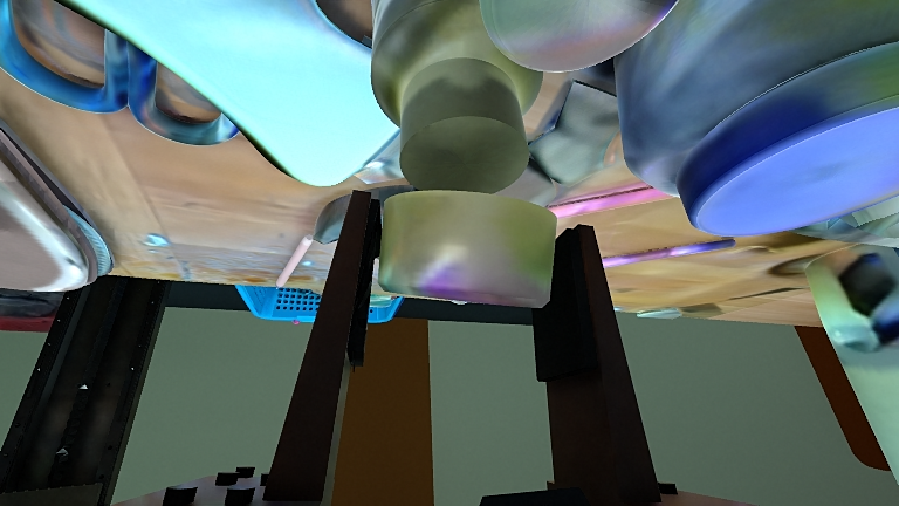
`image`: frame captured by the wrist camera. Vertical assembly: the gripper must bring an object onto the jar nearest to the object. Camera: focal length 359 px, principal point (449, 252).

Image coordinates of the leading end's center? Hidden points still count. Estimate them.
(469, 215)

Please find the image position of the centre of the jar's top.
(465, 164)

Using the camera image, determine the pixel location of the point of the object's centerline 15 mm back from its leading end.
(463, 269)

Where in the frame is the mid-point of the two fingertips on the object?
(466, 237)

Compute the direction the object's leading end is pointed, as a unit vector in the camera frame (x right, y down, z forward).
[0.10, -0.99, 0.10]

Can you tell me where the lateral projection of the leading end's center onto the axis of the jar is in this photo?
(470, 216)

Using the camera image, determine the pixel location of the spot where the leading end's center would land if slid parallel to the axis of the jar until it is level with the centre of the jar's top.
(464, 164)

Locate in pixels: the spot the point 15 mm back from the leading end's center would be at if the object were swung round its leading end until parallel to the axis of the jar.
(474, 265)

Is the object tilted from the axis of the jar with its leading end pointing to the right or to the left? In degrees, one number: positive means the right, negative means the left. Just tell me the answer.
11

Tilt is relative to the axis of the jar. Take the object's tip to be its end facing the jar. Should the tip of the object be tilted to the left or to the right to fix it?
The tip should be tilted to the left.

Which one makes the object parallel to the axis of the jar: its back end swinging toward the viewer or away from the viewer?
Toward
